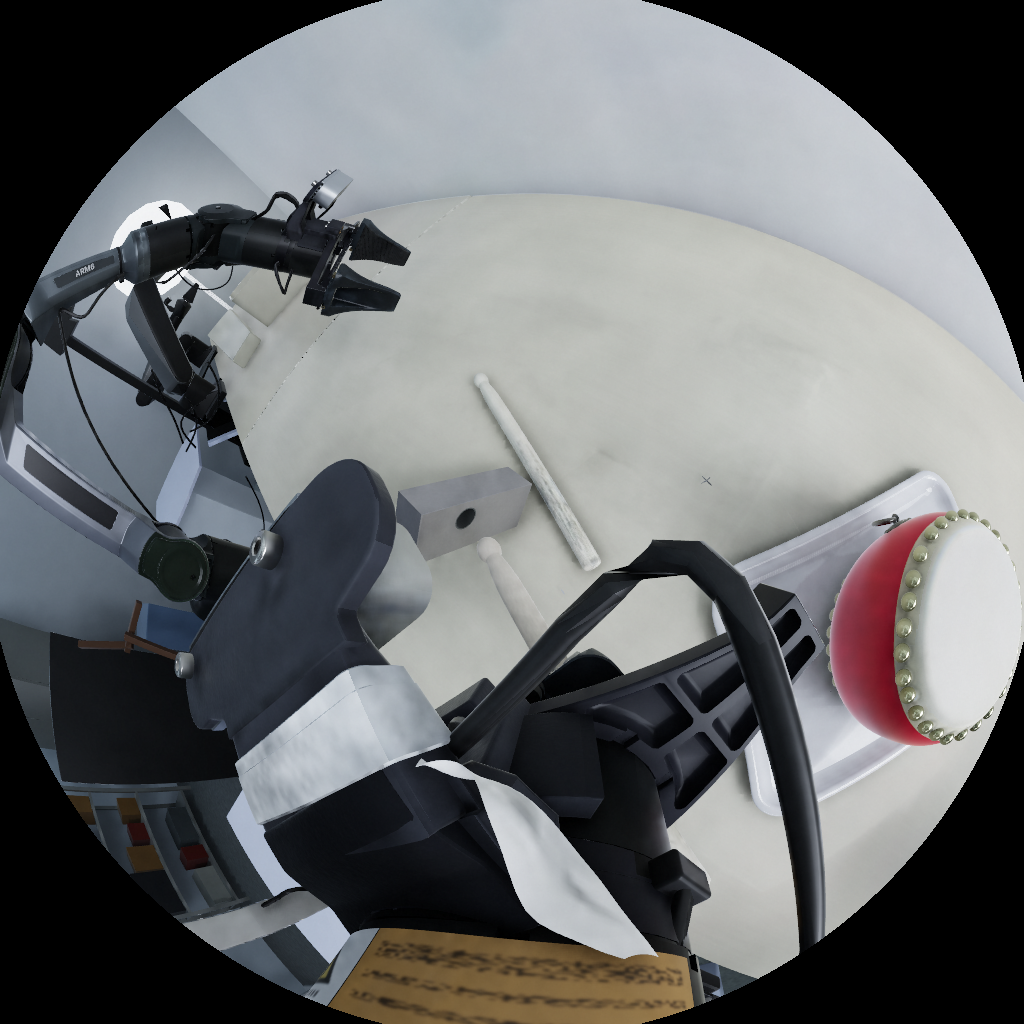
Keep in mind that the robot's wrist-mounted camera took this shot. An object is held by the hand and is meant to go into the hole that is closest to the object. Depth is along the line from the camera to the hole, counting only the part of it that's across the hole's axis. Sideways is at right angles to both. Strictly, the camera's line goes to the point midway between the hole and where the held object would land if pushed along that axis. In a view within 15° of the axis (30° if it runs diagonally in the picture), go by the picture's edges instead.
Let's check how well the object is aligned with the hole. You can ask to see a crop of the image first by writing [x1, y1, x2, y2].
[440, 500, 560, 620]
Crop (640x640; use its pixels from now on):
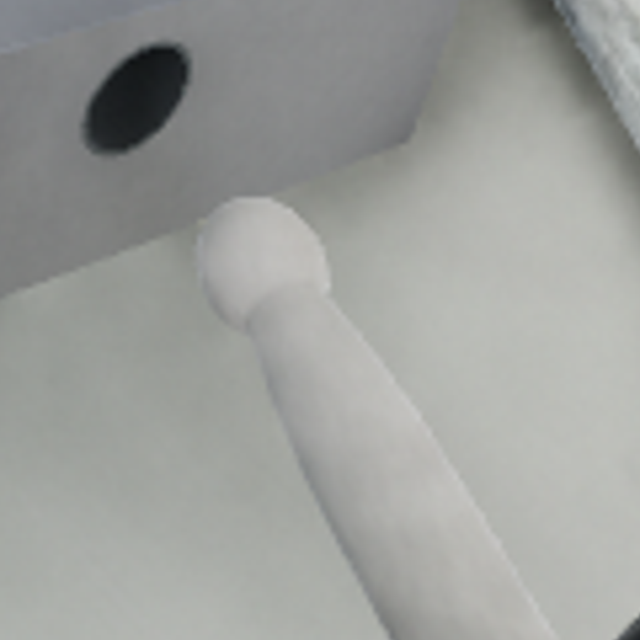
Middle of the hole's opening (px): [137, 99]
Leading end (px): [231, 213]
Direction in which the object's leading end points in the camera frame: [-0.42, -0.61, 0.67]
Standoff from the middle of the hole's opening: 19 mm
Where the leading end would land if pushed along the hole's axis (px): [133, 124]
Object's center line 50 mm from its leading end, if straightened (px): [531, 481]

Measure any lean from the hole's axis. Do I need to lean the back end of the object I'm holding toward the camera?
No.

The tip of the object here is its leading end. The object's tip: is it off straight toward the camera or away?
Away, by 14°.

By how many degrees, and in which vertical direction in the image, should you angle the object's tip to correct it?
14° down

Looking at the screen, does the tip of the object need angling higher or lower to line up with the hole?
Lower

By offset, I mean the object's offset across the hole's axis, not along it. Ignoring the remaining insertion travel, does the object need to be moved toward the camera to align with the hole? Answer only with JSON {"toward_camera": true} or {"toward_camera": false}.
{"toward_camera": true}
